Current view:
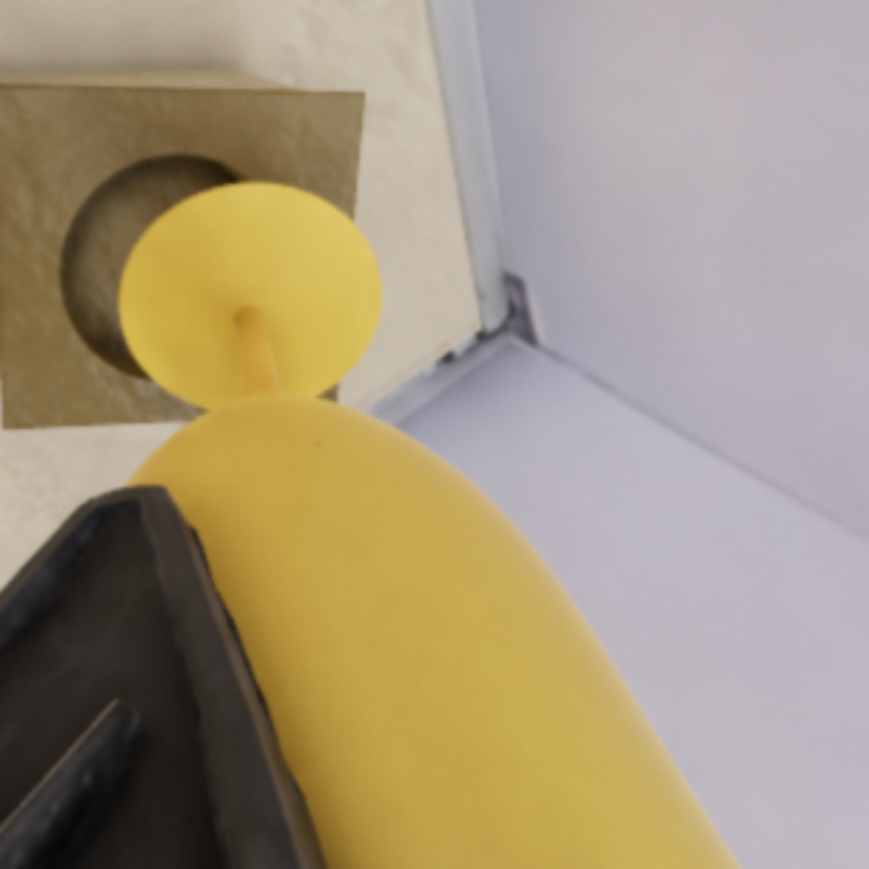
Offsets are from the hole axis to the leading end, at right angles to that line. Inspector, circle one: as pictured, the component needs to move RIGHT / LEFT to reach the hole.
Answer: Left
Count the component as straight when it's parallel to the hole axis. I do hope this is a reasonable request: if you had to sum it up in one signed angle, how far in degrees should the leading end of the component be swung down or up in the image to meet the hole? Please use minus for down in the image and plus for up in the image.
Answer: -13.7°
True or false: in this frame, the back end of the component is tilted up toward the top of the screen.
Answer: False
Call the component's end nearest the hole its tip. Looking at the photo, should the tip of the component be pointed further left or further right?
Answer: It should be pointed further left.
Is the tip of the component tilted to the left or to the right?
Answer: The tip is tilted to the right.
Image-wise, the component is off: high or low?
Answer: Low
